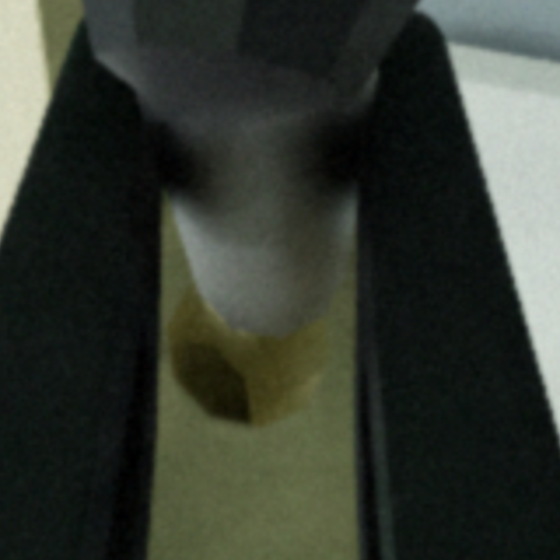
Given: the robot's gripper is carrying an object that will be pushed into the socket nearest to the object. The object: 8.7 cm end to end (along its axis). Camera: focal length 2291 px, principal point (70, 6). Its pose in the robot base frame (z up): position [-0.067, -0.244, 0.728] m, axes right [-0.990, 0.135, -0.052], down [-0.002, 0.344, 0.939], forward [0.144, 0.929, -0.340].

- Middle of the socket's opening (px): (248, 343)
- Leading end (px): (269, 260)
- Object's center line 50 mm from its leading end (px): (256, 117)
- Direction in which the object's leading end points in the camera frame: [0.10, 0.25, 0.96]
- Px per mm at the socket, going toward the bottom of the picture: 12.6
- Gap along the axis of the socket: 18.2 mm
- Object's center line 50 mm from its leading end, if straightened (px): (477, 38)
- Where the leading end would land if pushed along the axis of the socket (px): (220, 312)
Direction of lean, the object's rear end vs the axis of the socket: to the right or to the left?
Left
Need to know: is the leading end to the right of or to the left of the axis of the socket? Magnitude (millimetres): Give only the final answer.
Left, 2.2 mm
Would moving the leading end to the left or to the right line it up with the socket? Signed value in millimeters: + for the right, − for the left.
2.2
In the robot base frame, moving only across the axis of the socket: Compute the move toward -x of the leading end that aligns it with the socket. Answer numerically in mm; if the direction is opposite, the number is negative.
2.3
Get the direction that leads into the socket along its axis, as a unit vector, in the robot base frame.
[0.26, 0.96, 0.00]
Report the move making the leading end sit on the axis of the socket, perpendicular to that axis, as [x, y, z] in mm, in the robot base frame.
[-2.3, 0.6, 2.3]
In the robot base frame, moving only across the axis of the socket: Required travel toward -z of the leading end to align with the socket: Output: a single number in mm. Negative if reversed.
-2.3
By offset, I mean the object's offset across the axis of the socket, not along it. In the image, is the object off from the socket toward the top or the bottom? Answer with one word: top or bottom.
top
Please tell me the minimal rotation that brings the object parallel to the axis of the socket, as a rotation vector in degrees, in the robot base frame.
[5, -1, -13]
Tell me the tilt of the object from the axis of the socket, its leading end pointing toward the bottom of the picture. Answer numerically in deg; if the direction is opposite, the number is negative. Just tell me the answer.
-5
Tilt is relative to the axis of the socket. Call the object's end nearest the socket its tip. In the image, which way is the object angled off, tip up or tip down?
Tip up
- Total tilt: 14°
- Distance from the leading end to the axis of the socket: 3.3 mm
